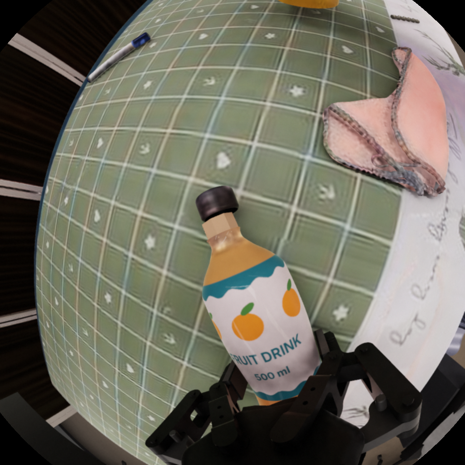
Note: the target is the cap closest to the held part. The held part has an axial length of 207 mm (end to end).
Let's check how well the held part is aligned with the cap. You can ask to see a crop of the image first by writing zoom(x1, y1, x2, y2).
zoom(110, 140, 270, 300)
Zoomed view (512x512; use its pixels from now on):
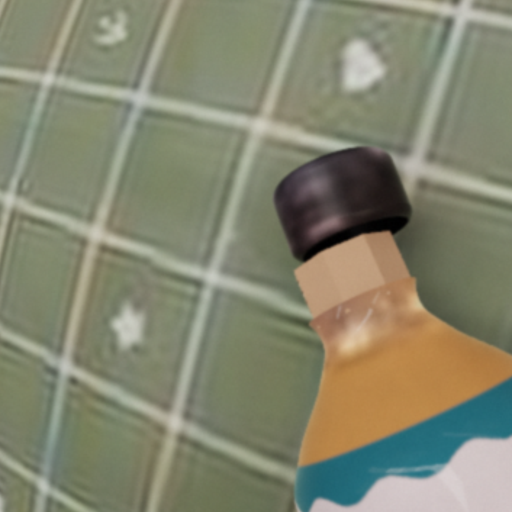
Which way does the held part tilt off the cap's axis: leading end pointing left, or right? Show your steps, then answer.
Leading end at [341, 255]
50 mm back along its center line: [431, 459]
If it were straight, that would be at [421, 463]
The difference has a component of 10.8 px right
At about 4.51 px/mm, that's 10.8 / 4.51 = 2.4 mm
Its back end leans asin(2.4 / 50) = 3° that way, so its leading end points left
=> Left
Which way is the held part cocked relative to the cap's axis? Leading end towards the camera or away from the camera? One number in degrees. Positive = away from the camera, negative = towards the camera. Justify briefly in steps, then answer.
If it were straight, the held part would be seen about 79° from end-on
It's seen about 78° from end-on
Its back end leans 79 - 78 = 1° towards the camera, so its leading end points away from the camera
=> 1
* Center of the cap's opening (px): [355, 239]
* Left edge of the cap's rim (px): [302, 260]
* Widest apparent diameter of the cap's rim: 113 px
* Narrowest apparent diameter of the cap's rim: 24 px
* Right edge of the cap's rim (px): [408, 219]
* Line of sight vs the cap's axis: 78°
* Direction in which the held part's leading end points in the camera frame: [-0.40, -0.91, 0.12]
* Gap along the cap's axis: 2.6 mm
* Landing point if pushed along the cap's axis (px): [337, 244]
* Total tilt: 3°
